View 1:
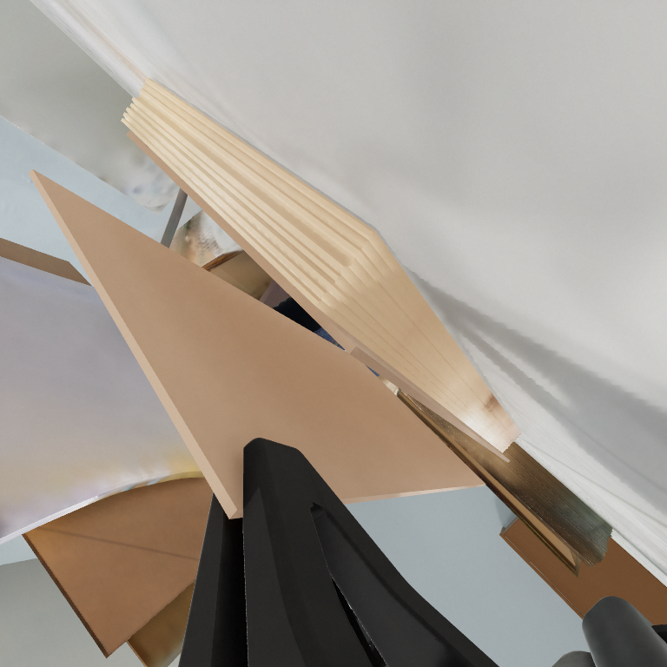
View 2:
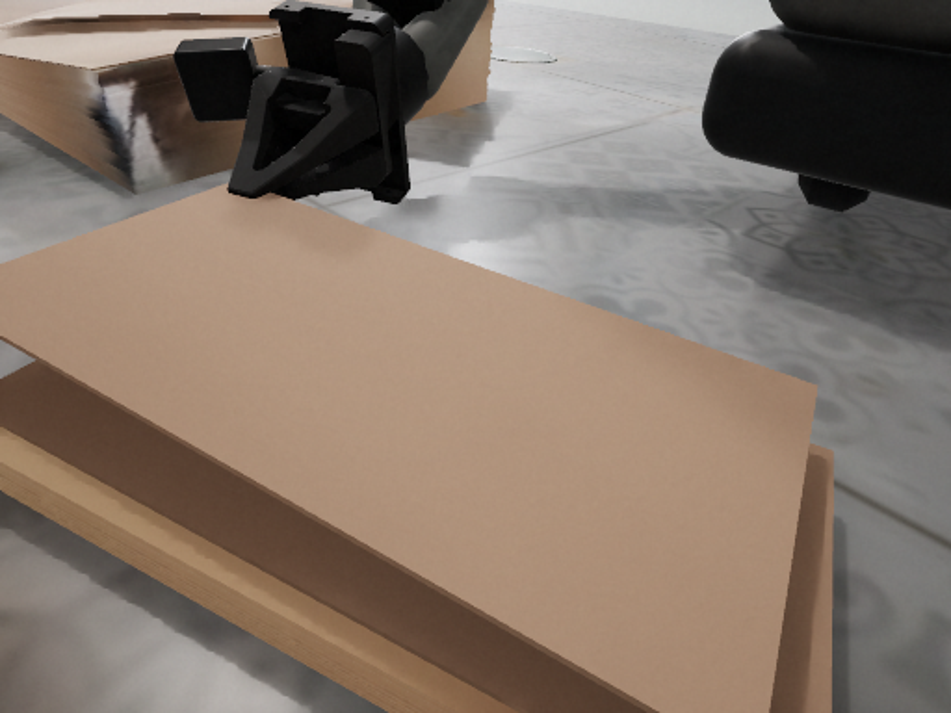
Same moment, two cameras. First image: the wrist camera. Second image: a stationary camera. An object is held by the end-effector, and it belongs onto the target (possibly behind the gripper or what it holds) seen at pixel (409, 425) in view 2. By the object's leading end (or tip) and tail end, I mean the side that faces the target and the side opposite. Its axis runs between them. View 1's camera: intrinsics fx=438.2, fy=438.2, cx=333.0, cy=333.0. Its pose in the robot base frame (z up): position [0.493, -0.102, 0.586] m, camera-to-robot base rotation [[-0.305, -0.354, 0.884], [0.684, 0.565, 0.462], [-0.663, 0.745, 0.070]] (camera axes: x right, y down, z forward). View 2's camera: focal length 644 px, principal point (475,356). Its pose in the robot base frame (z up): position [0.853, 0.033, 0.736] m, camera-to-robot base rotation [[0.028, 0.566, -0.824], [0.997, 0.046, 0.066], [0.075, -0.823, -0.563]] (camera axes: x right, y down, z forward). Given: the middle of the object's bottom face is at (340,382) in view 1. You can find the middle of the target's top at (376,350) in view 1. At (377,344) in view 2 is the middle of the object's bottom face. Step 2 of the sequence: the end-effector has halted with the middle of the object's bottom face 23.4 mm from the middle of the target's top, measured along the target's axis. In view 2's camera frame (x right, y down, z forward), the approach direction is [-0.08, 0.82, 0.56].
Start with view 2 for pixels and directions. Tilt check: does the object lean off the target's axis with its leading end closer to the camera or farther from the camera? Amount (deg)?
farther, 1°
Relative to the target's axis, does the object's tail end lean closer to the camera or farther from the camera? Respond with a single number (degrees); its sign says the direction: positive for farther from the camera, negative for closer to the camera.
-1
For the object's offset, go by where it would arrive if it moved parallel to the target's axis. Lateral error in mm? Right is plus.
-10.8 mm
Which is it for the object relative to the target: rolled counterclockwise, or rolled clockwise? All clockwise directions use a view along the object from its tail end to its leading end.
clockwise
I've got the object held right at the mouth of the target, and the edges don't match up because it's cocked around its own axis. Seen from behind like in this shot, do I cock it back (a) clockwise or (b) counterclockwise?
b
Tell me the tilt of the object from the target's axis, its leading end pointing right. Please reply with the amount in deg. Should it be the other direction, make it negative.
-1
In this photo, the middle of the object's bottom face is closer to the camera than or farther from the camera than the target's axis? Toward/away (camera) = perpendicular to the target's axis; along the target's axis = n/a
farther
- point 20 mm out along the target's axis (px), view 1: (351,378)
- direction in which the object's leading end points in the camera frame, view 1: [0.65, -0.75, -0.09]
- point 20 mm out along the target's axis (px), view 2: (410,377)
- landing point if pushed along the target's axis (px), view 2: (377,399)
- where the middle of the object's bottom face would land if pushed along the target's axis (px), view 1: (371,347)
